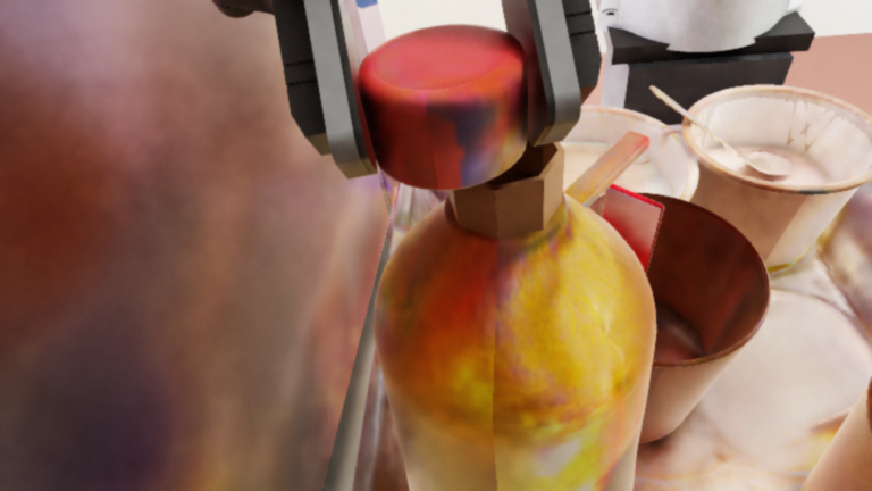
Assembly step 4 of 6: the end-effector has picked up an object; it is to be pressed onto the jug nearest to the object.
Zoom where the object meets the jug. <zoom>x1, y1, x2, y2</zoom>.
<zoom>240, 0, 590, 350</zoom>
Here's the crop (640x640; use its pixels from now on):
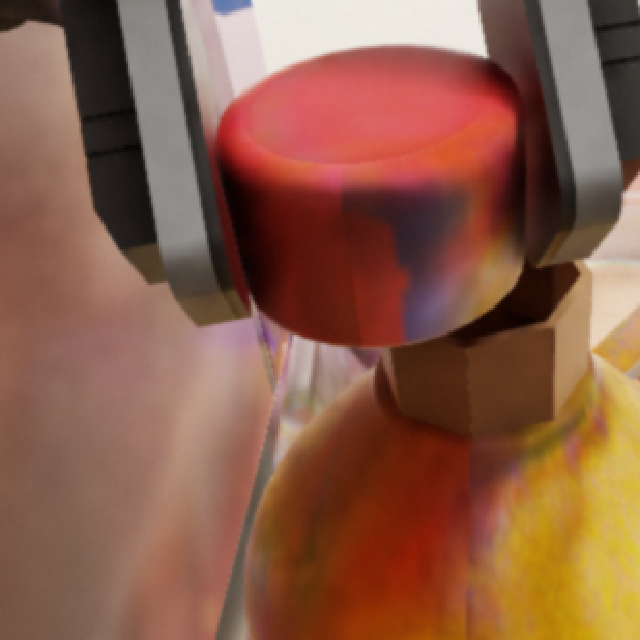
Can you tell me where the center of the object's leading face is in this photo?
[385, 264]
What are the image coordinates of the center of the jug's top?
[477, 274]
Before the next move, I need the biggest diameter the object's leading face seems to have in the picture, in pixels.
277 px
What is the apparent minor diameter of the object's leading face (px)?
160 px
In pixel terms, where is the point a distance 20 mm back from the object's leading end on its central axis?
[365, 118]
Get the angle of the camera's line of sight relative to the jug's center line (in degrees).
54°
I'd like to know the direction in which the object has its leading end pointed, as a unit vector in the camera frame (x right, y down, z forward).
[0.13, 0.69, 0.71]
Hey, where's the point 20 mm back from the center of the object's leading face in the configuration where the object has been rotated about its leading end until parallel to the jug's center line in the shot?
[364, 119]
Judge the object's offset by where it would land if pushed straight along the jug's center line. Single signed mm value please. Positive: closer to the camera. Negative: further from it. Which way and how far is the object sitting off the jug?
4.1
